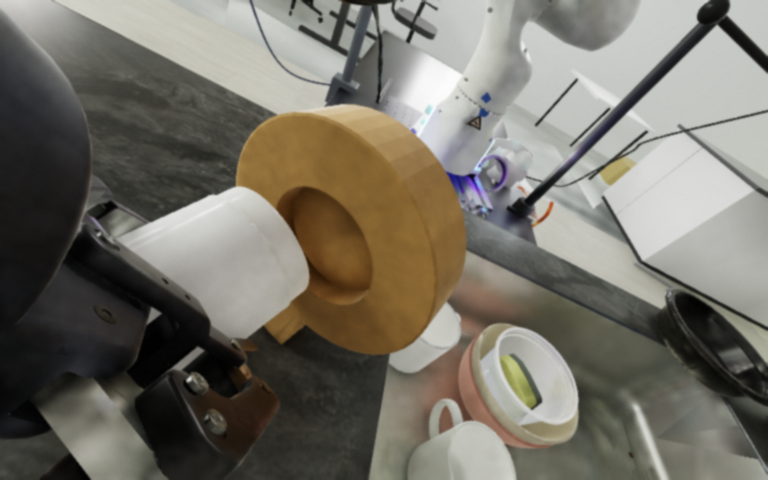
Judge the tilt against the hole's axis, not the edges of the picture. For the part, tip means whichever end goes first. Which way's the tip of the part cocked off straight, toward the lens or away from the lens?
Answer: Toward
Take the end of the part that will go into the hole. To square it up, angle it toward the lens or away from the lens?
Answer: Away from the lens
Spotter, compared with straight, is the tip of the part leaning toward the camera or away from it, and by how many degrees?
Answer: Toward the camera, 11°
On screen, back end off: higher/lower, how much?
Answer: Lower, 4°
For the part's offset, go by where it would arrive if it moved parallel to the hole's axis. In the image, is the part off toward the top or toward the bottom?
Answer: Top
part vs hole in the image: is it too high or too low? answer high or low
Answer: high
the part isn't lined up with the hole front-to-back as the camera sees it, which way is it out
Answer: back, away from the camera
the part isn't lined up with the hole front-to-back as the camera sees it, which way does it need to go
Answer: forward, toward the camera
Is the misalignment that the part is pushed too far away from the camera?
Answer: Yes
